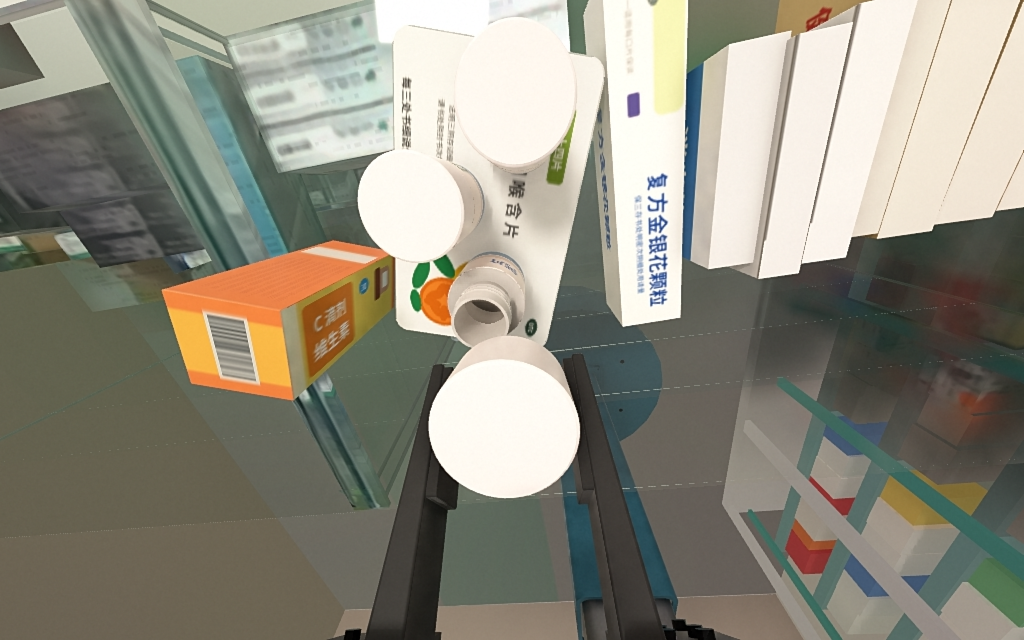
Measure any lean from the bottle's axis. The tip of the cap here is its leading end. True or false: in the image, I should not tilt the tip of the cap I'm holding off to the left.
False
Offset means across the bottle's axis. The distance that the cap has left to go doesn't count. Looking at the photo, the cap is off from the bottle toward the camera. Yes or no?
No
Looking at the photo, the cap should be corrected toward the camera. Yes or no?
Yes
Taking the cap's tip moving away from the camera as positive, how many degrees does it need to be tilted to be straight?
-13°
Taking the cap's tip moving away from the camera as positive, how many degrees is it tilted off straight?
13°
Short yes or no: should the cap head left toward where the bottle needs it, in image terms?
Yes
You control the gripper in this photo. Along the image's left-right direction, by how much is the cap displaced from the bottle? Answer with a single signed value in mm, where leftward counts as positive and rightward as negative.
-16.2 mm
